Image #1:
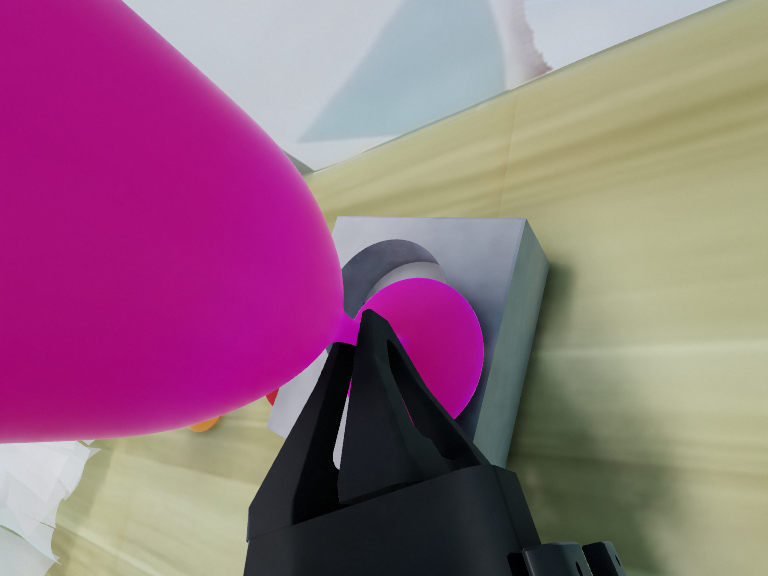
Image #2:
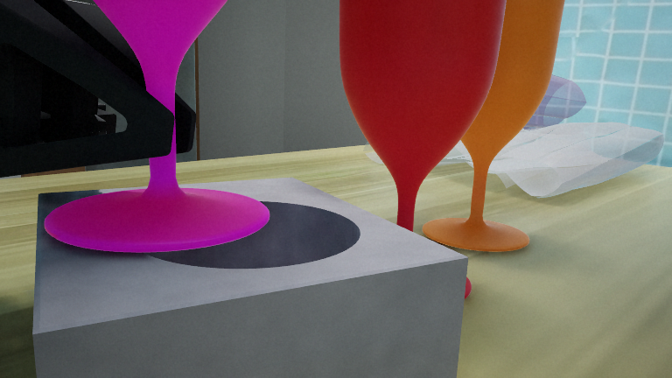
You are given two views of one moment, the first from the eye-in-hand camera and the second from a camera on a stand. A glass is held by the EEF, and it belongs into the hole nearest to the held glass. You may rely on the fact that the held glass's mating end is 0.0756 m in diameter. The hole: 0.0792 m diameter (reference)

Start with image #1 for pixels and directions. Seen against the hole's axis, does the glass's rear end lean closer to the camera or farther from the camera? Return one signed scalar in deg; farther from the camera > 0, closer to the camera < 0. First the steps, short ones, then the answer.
If it were straight, the glass would be seen about 31° from end-on
It's seen about 32° from end-on
Its rear end leans 32 - 31 = 1° farther from the camera, so its leading end points closer to the camera
=> 1
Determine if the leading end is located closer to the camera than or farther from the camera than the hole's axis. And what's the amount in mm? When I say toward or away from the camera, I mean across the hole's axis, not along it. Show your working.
Image #1: leading end at (406, 353), hole at (378, 307)
Image #2: leading end at (164, 217), hole at (248, 227)
Let g be the gap along the axis, d the offset away from image #1's camera, and s the offset downward in image #1
s ≈ 15.1 mm
In image #1 it looks -21.7 mm out along the axis: 0.62 g + 0.78 d - 0.05 s = -21.7
In image #2 it looks 3.9 mm out along the axis: 0.96 g + 0.06 d + 0.28 s = 3.9
Solving: g = 1.4 mm, d = -28.0 mm
=> Closer, 28.0 mm
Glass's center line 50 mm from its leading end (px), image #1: (340, 328)
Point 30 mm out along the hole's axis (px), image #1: (342, 290)
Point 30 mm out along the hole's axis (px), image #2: (248, 143)
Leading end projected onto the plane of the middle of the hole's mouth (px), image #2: (164, 221)
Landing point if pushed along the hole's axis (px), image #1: (408, 353)
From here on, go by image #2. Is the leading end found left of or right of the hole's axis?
Left
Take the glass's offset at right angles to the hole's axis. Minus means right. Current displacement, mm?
29.3 mm
